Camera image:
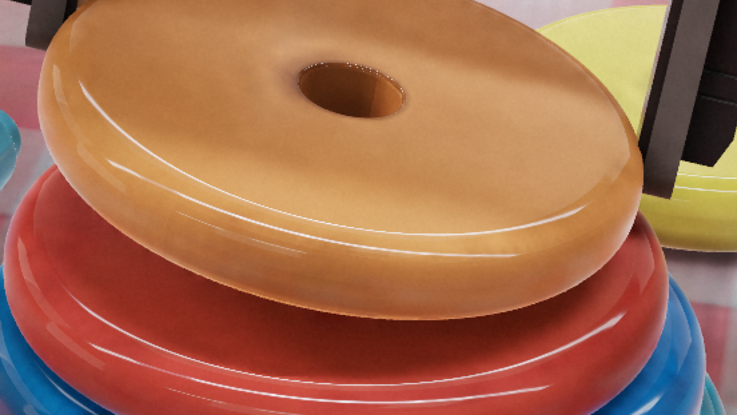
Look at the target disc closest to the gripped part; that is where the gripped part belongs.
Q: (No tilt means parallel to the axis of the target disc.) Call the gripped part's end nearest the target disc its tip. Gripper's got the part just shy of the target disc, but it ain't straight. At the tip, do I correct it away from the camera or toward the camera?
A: Toward

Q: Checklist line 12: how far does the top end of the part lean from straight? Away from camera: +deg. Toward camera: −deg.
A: -2°

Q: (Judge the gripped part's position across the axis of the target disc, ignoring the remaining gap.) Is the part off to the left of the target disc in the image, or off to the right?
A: It's off to the left.

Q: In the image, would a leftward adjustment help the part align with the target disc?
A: No

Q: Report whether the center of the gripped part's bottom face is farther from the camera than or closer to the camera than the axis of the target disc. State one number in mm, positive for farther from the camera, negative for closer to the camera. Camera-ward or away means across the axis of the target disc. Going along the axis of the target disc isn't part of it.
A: -1.0

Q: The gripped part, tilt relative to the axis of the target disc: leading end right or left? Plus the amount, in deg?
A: 7 degrees left
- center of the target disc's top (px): [340, 229]
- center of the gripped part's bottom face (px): [335, 166]
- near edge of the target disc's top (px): [330, 396]
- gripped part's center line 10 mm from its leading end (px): [347, 107]
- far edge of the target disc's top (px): [348, 86]
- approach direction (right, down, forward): [-0.08, 0.89, 0.46]
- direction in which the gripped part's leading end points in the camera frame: [-0.20, 0.86, 0.47]
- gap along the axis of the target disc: 10.9 mm
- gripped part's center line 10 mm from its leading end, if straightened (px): [338, 105]
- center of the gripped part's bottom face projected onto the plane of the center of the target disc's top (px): [331, 232]
